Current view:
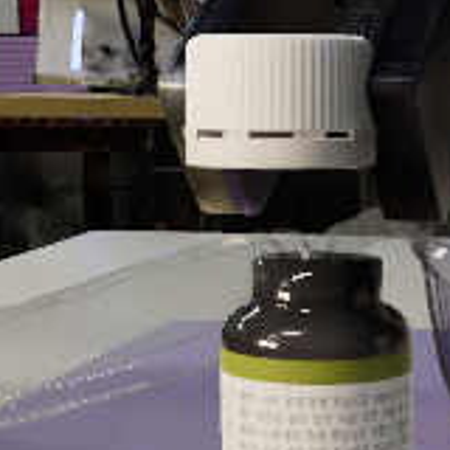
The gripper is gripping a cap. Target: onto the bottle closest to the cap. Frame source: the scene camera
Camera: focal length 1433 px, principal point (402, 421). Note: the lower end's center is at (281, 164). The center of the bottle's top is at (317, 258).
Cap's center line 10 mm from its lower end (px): (280, 74)
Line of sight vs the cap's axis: 87°
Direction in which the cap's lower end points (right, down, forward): [0.00, 0.97, 0.22]
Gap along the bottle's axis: 11.8 mm
